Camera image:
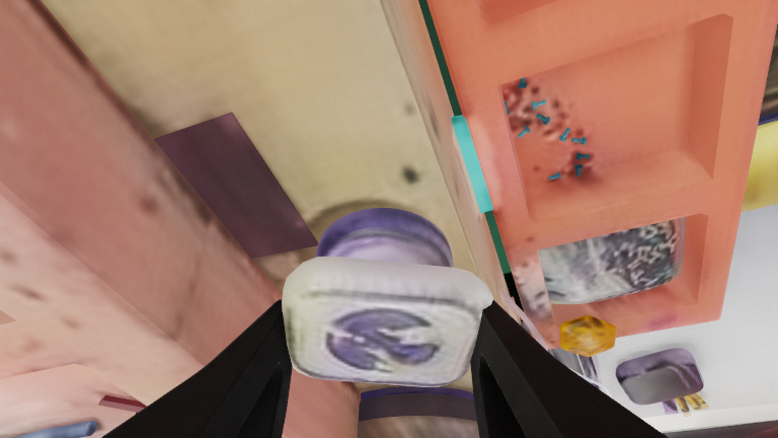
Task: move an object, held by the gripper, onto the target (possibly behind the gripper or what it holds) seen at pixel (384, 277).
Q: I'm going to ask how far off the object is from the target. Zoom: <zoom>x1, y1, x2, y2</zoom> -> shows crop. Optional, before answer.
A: <zoom>210, 100, 510, 400</zoom>
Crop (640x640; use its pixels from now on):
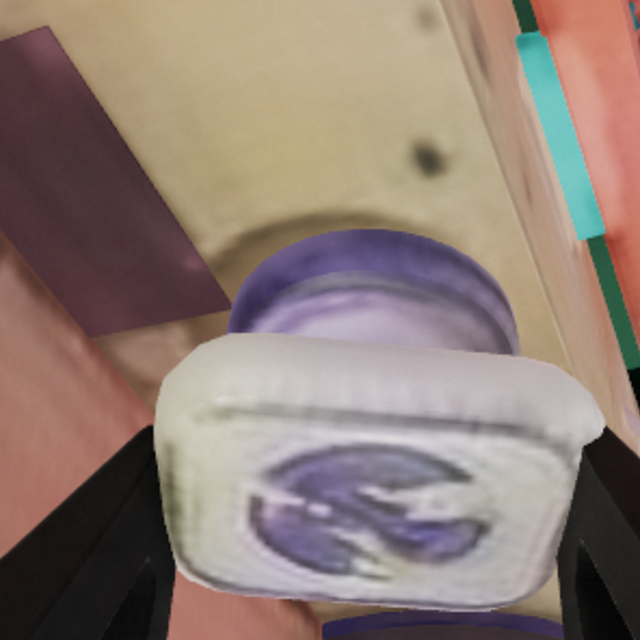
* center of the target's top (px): [374, 376]
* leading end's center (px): [372, 444]
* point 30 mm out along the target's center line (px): [371, 617]
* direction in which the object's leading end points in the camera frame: [0.01, -0.67, 0.74]
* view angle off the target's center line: 51°
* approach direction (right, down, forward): [0.00, -0.69, 0.73]

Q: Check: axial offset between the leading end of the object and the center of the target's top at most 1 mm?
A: no
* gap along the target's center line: 7.1 mm
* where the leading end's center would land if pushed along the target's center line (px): [373, 395]

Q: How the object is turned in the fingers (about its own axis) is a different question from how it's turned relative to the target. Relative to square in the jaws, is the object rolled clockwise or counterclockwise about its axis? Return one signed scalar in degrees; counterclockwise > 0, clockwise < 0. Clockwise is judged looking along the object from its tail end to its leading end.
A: -7

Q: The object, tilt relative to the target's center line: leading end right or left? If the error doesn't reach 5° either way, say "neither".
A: neither

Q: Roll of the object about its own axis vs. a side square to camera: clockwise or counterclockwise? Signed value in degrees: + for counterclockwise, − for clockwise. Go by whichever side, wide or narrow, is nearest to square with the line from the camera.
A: -6

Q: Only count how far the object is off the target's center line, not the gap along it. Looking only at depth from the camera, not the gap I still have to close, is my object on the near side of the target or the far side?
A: It's on the far side.
